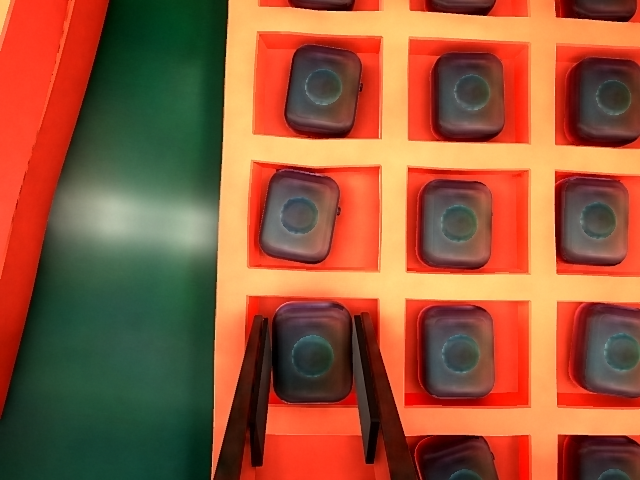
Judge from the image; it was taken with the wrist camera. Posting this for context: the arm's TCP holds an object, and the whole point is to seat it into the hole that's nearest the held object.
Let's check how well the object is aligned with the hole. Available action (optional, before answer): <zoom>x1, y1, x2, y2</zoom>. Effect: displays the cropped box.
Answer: <zoom>210, 220, 450, 460</zoom>
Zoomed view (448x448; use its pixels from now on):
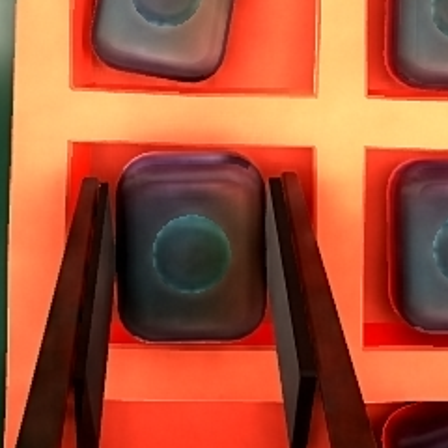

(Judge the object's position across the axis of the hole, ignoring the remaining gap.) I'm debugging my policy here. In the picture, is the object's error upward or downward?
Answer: Upward

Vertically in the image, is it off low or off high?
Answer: High

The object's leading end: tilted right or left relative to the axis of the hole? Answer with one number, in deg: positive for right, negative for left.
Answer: 0.8
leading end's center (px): [191, 238]
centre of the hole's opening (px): [192, 245]
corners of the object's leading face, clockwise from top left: [119, 151], [262, 149], [263, 325], [120, 328]
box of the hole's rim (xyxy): [63, 141, 317, 349]
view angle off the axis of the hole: 14.3°

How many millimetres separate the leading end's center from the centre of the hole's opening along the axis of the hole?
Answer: Unclear when looking along the axis: probably 0 to 12 mm. A side view would help.
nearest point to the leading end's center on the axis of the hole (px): [192, 247]
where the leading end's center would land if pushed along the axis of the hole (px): [191, 236]
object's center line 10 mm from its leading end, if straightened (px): [192, 248]
